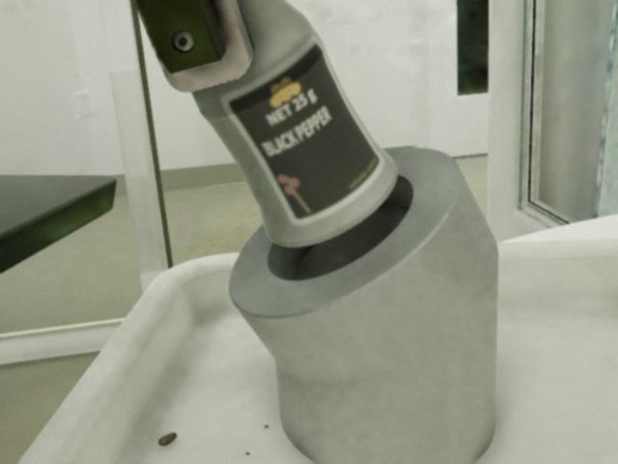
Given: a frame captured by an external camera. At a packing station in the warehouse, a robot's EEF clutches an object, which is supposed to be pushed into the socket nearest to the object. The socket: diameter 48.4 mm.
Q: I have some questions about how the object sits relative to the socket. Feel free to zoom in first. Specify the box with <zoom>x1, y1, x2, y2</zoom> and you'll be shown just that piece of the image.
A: <zoom>180, 30, 500, 350</zoom>
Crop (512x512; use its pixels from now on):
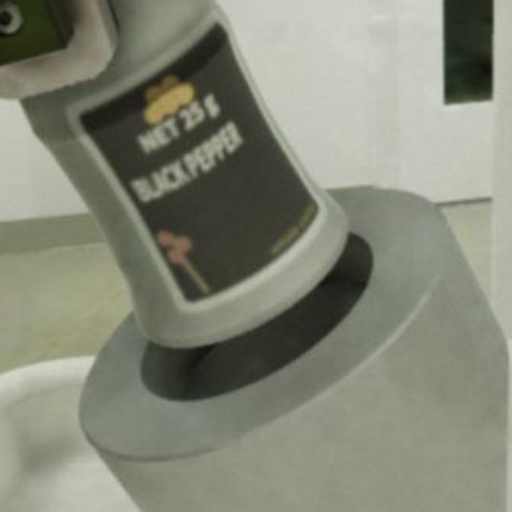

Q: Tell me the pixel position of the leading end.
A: (243, 273)

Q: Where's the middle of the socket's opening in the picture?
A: (253, 310)

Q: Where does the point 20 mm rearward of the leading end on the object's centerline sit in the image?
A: (194, 187)

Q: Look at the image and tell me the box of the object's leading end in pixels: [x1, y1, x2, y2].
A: [141, 204, 350, 350]

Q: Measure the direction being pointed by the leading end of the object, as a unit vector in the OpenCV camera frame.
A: [0.46, 0.76, 0.46]

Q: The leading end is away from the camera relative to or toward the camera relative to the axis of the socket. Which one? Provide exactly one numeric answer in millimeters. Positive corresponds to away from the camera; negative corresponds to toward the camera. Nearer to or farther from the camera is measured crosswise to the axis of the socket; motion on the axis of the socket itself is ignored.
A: 8.6

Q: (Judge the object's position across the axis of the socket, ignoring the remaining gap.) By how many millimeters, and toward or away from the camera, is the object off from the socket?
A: 8.6 mm away from the camera.

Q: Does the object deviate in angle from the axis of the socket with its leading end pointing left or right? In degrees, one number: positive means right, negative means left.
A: -2

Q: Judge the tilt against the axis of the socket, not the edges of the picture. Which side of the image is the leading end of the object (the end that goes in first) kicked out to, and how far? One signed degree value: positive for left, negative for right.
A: 2°

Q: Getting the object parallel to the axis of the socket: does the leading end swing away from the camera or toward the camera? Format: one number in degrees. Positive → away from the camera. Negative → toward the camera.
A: -2

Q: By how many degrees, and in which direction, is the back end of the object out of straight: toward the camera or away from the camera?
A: 2°, toward the camera
